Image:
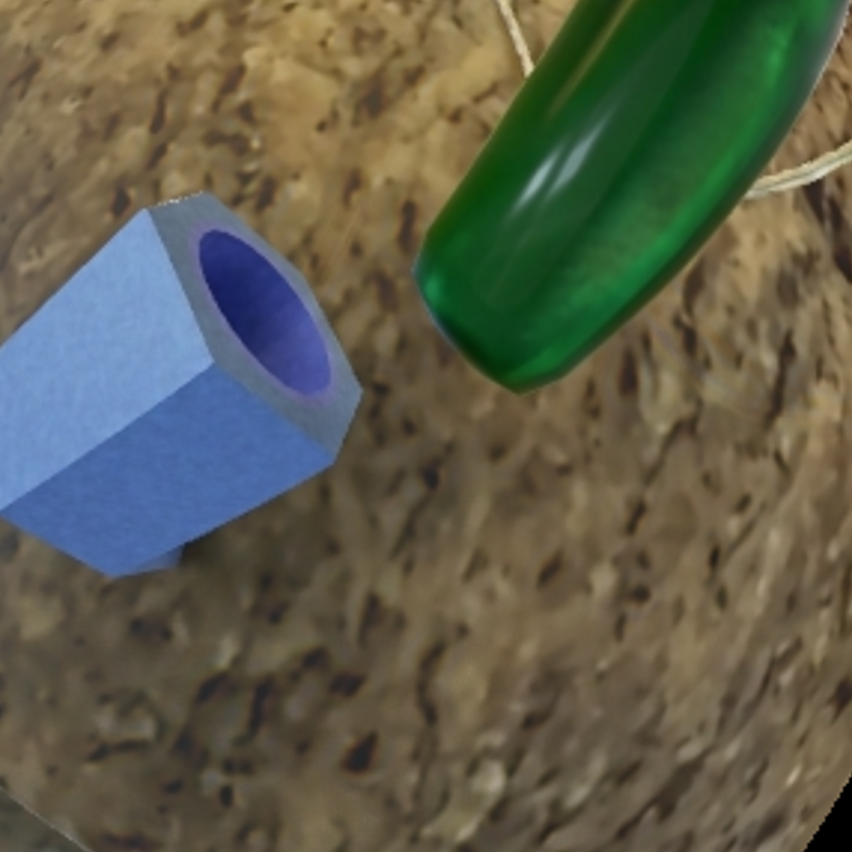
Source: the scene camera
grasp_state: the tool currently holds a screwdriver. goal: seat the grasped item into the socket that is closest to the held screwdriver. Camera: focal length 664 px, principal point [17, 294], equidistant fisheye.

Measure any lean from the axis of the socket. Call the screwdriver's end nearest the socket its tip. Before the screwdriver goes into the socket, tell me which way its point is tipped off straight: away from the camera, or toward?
Toward
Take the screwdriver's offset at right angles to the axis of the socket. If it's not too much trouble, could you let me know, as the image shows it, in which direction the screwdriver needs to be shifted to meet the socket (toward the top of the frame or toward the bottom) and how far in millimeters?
Toward the top of the frame, 14.9 mm
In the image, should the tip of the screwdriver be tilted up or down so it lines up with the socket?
up
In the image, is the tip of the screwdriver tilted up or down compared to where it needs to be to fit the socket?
down
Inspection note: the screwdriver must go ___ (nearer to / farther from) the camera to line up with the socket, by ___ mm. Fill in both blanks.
Farther from, 11.5 mm
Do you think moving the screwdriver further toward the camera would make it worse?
Yes
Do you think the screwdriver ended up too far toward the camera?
Yes
